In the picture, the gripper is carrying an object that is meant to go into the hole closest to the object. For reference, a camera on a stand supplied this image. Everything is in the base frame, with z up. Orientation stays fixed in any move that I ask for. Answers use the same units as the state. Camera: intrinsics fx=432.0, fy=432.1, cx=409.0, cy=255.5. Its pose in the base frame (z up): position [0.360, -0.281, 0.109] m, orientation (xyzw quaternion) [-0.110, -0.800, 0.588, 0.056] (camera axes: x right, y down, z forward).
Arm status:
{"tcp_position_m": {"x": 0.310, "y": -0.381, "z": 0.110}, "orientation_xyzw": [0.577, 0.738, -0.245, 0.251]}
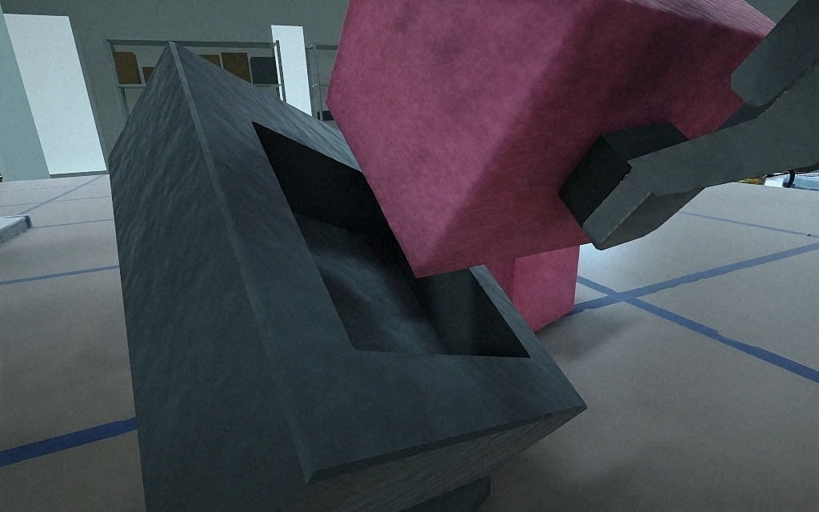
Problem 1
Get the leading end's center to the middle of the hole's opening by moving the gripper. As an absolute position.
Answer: {"x": 0.331, "y": -0.366, "z": 0.096}
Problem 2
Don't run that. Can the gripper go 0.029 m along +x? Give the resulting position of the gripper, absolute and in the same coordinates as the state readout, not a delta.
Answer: {"x": 0.339, "y": -0.381, "z": 0.110}
